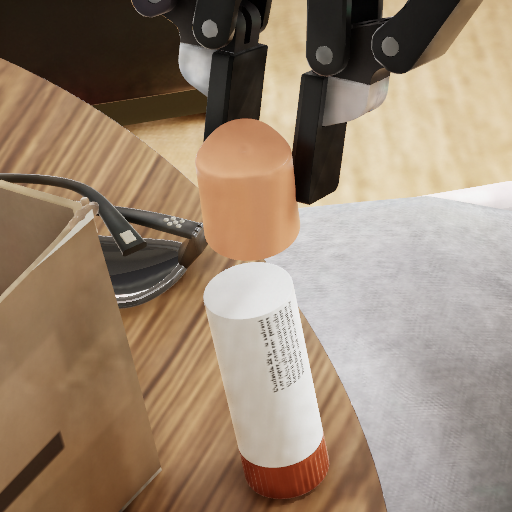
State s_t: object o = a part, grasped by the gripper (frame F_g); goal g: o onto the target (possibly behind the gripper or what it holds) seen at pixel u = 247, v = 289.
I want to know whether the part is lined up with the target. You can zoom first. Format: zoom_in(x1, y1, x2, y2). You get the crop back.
zoom_in(120, 60, 430, 370)
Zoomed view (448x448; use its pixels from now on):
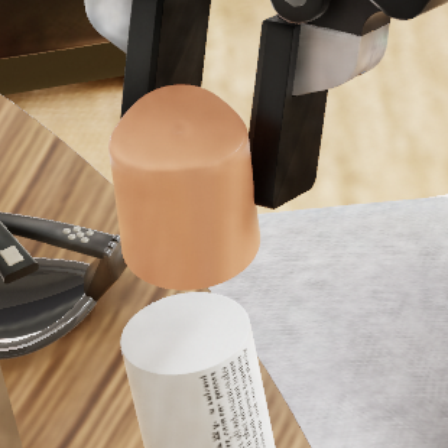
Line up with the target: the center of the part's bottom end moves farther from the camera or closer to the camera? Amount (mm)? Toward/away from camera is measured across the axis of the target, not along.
farther, 2 mm
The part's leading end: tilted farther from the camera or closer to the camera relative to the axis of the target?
farther
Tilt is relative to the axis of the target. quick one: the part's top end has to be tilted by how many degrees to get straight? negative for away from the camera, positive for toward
-5.8°
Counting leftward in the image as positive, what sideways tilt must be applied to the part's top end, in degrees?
3.9°
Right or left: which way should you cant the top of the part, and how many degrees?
Left, 3.9 degrees
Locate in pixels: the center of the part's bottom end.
(191, 244)
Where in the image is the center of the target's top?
(184, 332)
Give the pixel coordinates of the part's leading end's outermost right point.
(259, 232)
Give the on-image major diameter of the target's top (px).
132 px
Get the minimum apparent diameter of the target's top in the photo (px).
79 px
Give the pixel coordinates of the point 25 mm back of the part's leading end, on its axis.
(179, 147)
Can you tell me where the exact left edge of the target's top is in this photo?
(119, 346)
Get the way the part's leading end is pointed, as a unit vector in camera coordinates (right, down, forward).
[0.09, 0.74, 0.67]
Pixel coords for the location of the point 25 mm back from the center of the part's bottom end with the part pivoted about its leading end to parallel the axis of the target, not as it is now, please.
(169, 141)
